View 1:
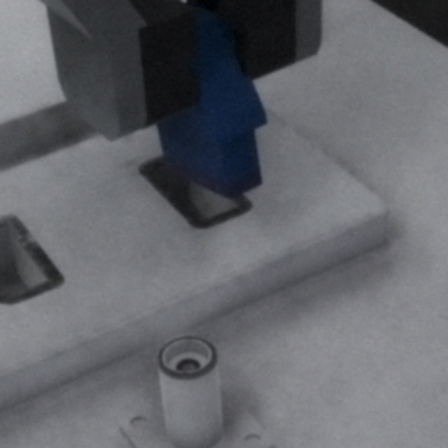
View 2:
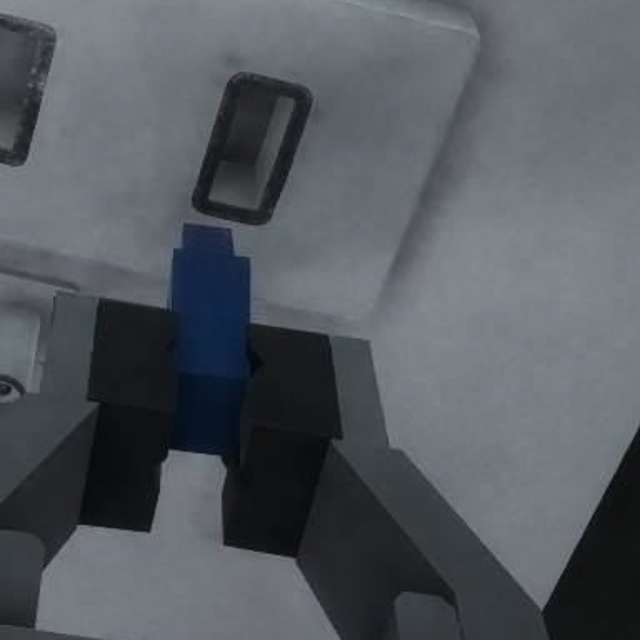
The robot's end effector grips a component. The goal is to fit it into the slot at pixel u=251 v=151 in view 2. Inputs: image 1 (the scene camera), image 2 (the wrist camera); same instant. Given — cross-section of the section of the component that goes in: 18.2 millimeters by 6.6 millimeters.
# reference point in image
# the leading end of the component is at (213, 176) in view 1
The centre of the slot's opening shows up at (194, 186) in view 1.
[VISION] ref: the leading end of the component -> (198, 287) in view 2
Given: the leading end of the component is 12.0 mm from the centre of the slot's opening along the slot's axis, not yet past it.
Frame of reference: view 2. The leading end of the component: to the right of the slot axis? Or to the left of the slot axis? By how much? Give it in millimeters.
left, 7.4 mm
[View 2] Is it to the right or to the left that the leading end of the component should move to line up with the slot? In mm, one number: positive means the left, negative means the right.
-7.4
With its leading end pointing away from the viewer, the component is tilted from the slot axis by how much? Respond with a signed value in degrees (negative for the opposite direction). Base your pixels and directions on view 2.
11
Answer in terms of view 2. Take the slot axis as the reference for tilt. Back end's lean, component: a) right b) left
a
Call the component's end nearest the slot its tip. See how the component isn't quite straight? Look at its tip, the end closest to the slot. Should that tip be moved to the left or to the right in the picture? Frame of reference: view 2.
Right
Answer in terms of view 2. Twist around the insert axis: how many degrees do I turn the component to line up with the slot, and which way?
7°, clockwise
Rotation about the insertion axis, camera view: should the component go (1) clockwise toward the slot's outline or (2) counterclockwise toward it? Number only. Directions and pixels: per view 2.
1
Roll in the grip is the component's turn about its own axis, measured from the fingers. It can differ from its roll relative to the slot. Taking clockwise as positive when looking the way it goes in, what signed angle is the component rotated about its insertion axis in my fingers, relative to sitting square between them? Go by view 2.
-2°
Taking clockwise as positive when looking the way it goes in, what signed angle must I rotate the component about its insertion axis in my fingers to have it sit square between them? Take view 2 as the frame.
2°
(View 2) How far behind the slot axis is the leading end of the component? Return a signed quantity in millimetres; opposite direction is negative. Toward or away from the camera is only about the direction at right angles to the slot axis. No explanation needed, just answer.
13.1
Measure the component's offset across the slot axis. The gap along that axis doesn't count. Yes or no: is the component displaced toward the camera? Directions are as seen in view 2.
No
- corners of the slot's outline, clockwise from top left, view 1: (150, 168), (186, 154), (240, 205), (202, 221)
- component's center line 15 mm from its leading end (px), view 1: (196, 90)
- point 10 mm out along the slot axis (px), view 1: (189, 139)
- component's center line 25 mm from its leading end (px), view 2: (204, 406)
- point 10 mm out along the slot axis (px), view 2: (253, 196)
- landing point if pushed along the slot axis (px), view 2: (199, 229)
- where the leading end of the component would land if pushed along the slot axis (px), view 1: (218, 235)
